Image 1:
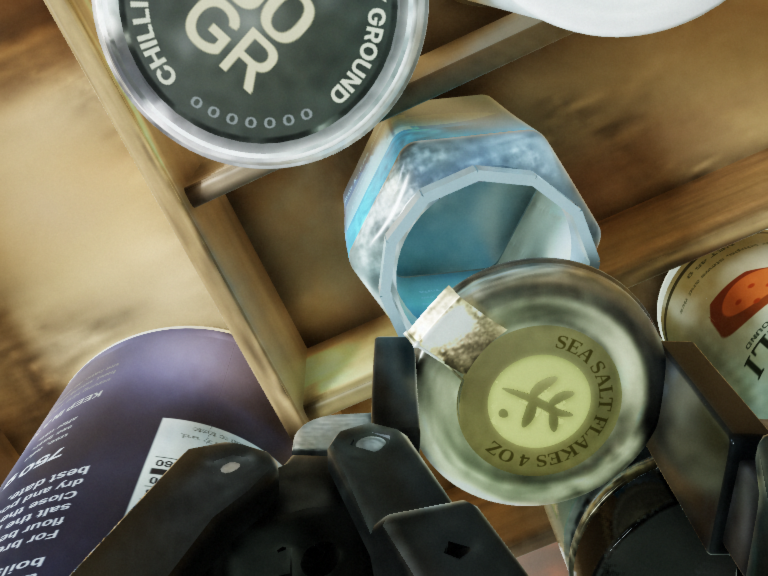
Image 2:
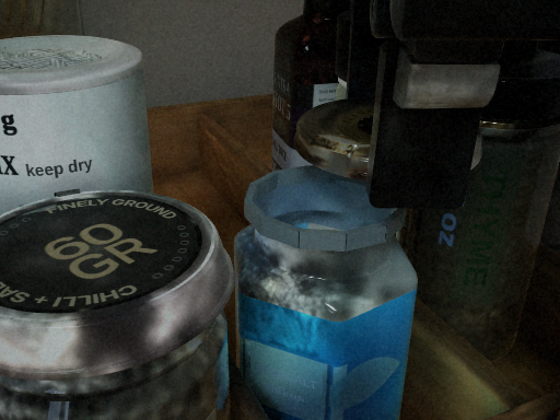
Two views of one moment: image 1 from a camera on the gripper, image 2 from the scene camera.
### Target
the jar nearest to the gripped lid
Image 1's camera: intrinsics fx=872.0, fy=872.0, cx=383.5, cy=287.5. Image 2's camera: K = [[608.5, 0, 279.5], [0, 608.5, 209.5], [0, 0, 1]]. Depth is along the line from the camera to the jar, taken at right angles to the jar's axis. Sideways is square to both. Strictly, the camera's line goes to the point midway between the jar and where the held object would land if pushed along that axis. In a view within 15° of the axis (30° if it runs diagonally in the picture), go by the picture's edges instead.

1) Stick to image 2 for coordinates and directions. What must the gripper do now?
Move the gripped lid 15.0 mm to the left and 9.2 mm nearer to the camera. Then guide it straight on.
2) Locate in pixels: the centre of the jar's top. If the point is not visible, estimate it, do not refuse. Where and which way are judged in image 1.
[490, 279]
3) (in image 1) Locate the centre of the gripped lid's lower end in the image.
[531, 380]
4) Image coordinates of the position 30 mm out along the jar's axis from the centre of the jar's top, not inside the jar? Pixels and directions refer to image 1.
[520, 341]
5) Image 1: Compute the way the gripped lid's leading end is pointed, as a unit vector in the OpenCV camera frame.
[-0.04, -0.34, 0.94]
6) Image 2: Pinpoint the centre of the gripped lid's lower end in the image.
[385, 145]
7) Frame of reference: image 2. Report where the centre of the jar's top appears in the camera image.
[325, 195]
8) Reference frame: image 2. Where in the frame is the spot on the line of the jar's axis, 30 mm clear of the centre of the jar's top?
[331, 84]
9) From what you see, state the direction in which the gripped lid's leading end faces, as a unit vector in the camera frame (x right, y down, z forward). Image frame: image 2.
[-0.01, 0.88, 0.47]
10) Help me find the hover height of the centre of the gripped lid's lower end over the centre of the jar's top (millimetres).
11.6
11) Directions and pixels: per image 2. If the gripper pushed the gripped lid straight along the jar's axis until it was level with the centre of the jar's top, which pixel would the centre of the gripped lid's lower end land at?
[381, 185]
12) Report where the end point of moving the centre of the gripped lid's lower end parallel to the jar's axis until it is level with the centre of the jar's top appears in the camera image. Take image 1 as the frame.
[519, 355]
